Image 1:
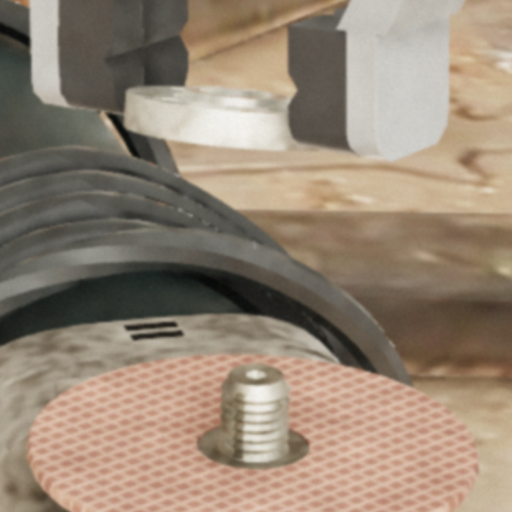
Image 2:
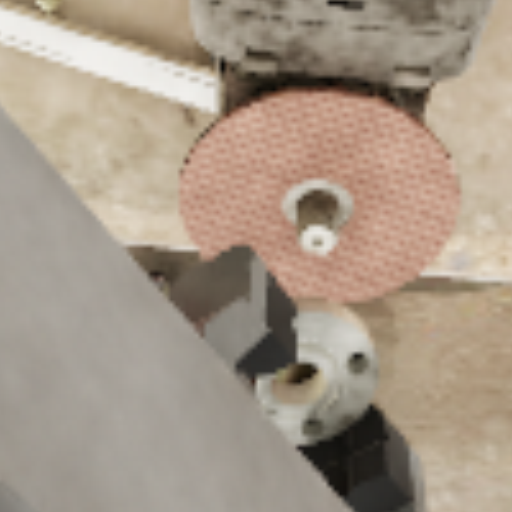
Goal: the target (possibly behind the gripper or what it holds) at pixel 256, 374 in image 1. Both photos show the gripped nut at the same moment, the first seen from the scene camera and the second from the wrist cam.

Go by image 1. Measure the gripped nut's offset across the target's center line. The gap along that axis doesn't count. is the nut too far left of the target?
yes
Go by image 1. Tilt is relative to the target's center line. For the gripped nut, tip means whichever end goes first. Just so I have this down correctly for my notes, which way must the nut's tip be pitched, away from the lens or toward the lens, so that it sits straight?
Away
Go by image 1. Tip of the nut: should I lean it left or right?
Right.
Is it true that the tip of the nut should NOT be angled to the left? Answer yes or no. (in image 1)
yes
